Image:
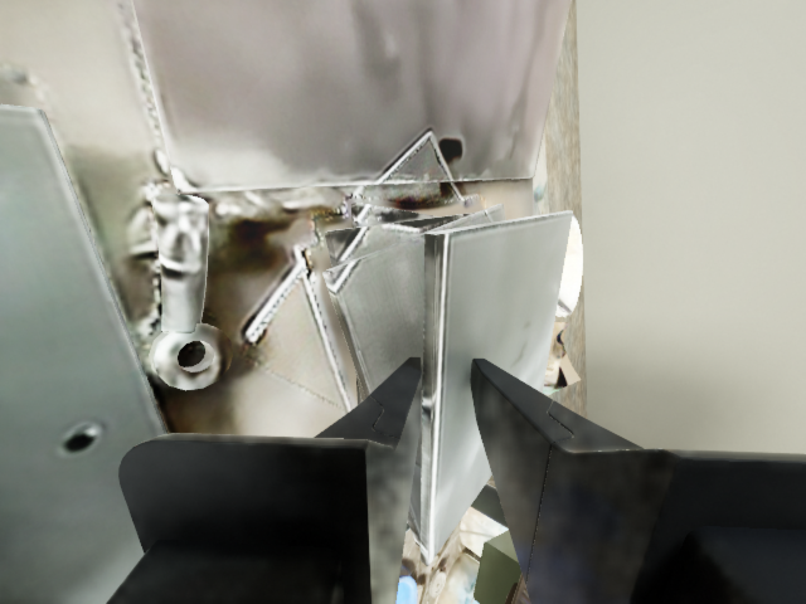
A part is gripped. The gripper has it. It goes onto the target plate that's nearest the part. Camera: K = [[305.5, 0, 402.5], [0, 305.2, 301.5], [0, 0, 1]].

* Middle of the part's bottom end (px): (504, 356)
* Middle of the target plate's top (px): (469, 350)
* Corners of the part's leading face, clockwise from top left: (423, 232), (565, 210), (534, 403), (419, 560)
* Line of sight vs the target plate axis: 58°
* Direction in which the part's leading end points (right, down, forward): [-0.75, -0.21, 0.63]
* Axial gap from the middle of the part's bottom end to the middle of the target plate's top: 18.5 mm
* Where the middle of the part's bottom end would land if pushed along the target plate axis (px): (469, 351)
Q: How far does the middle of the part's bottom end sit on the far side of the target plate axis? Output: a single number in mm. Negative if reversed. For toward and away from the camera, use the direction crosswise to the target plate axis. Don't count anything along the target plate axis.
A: 0.5
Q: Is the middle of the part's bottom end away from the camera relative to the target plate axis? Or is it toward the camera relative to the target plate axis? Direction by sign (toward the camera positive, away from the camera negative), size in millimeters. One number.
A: -0.5
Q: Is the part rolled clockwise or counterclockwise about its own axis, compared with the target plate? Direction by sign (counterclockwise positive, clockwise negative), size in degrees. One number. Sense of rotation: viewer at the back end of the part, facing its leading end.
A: -8
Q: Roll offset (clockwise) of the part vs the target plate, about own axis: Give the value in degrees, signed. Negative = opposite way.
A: 8
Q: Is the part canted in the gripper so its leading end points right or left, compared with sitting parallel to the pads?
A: Left
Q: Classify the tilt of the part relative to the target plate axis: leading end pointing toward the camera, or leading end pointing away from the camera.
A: Toward
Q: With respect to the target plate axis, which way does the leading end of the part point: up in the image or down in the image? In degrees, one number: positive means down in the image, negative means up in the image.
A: -9
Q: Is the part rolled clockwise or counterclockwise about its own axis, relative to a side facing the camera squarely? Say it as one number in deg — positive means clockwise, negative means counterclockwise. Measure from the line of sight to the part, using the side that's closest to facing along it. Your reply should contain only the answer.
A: -30
